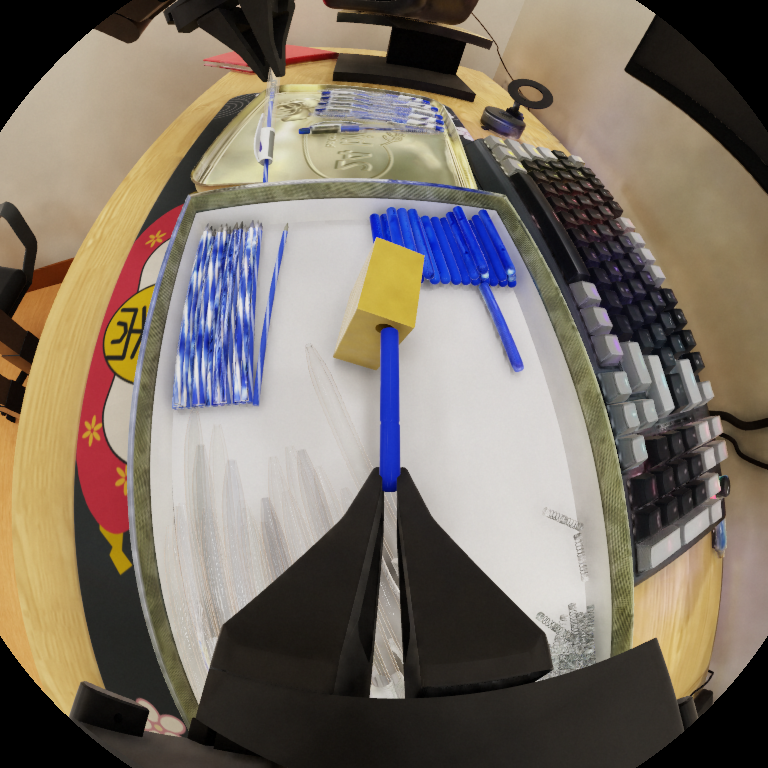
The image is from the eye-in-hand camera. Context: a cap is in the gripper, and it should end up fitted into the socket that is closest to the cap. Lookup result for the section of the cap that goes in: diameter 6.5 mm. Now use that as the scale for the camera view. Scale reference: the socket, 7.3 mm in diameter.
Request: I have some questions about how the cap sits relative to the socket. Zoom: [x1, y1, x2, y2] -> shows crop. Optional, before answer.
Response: [340, 290, 450, 400]
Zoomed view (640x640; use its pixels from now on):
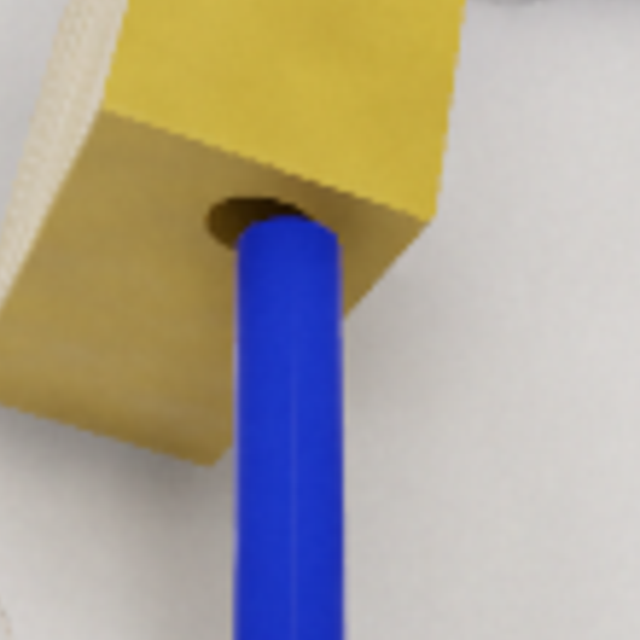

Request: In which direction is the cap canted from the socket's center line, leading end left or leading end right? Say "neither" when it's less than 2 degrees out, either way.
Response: Left

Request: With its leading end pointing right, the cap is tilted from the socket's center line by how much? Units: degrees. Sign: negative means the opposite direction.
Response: -10
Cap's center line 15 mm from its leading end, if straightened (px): (248,455)

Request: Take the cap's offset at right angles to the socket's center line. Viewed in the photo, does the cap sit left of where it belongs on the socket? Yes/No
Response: No

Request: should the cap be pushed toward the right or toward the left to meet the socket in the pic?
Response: toward the left
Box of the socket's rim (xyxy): [205, 196, 321, 260]
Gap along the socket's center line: 0.1 cm
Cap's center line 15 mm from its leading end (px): (289,463)
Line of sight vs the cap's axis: 61 degrees
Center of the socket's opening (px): (263,229)
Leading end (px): (288,241)
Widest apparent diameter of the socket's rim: 118 px
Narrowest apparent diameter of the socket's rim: 62 px
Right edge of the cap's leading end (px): (340,244)
